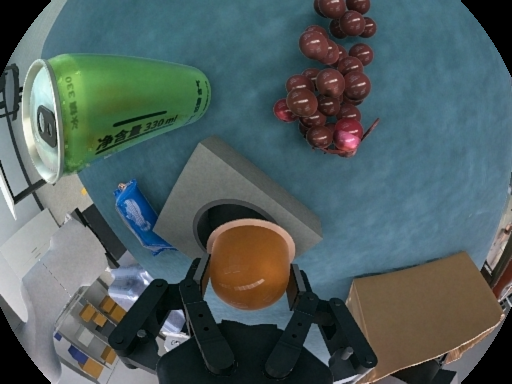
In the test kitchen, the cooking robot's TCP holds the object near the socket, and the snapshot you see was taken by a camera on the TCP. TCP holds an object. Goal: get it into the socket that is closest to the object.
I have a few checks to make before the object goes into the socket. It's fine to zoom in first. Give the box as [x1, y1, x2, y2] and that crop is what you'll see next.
[170, 150, 370, 350]
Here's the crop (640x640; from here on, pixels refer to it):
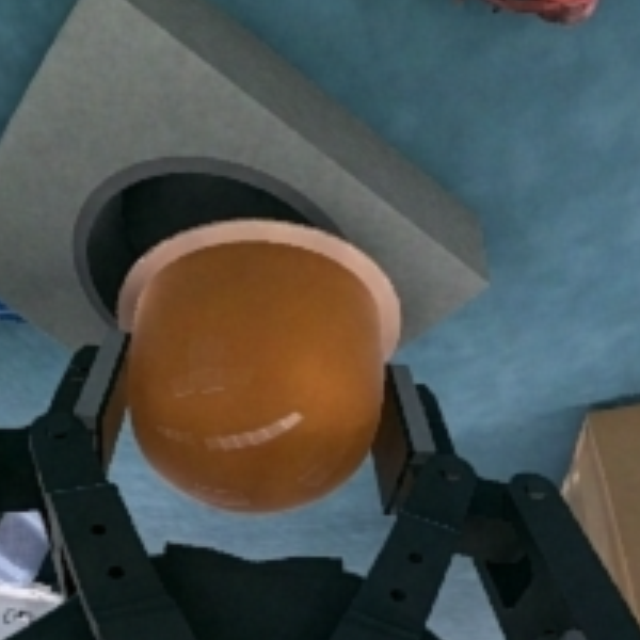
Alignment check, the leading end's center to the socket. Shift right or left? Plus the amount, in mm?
Left, 17.3 mm
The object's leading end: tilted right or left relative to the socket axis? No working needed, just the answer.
Left
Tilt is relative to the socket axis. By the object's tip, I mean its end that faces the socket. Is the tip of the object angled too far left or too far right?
Too far left
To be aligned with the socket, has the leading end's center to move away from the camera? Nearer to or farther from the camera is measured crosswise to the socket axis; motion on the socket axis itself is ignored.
Yes
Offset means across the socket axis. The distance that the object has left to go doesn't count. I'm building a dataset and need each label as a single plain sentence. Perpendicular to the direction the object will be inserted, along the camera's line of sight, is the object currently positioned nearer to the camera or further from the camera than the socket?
It is positioned nearer to the camera.
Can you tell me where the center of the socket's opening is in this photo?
[211, 287]
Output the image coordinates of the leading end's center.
[258, 330]
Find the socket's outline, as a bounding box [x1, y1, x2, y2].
[87, 172, 346, 375]
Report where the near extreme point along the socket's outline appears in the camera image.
[241, 181]
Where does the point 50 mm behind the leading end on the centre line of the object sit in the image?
[249, 483]
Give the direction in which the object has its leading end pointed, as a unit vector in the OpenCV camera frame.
[0.02, -0.49, 0.87]
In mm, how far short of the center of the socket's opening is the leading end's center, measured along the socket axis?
18.6 mm
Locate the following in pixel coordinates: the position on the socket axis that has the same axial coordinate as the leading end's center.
[195, 328]
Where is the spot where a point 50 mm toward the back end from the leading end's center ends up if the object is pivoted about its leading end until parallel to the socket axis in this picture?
[218, 477]
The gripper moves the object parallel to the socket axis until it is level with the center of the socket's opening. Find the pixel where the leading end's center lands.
[269, 287]
